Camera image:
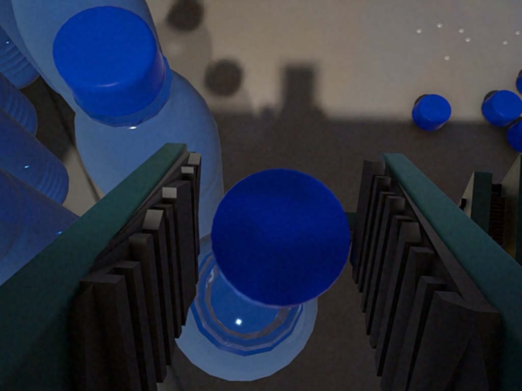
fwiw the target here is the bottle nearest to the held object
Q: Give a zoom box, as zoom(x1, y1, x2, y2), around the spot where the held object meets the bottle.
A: zoom(160, 70, 470, 380)
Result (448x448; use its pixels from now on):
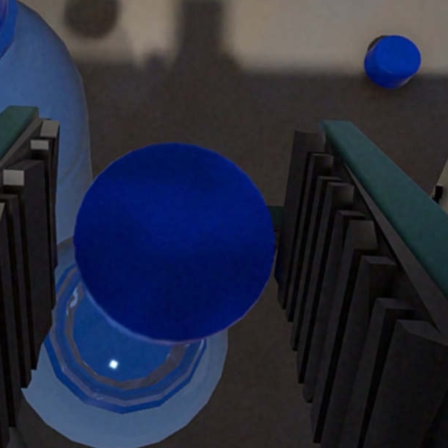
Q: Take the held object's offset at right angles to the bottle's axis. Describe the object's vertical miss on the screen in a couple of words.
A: Too far up
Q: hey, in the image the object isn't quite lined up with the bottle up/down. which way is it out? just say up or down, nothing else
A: up
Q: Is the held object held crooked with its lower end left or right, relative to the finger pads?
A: left
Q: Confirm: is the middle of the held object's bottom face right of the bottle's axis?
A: yes
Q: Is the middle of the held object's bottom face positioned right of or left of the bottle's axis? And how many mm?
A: right, 5.7 mm
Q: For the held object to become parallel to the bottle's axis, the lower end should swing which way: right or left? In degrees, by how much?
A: left, 1 degree
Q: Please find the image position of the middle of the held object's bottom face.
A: (167, 251)
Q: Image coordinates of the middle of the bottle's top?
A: (130, 320)
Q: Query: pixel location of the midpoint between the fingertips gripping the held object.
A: (172, 198)
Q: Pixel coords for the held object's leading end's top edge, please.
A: (166, 164)
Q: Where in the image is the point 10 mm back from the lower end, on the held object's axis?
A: (173, 239)
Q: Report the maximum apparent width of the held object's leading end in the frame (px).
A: 183 px
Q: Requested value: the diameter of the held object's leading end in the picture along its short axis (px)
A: 178 px
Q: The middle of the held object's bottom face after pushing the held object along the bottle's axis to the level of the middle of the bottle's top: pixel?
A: (164, 256)
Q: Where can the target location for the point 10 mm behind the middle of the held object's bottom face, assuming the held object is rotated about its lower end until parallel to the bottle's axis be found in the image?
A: (175, 239)
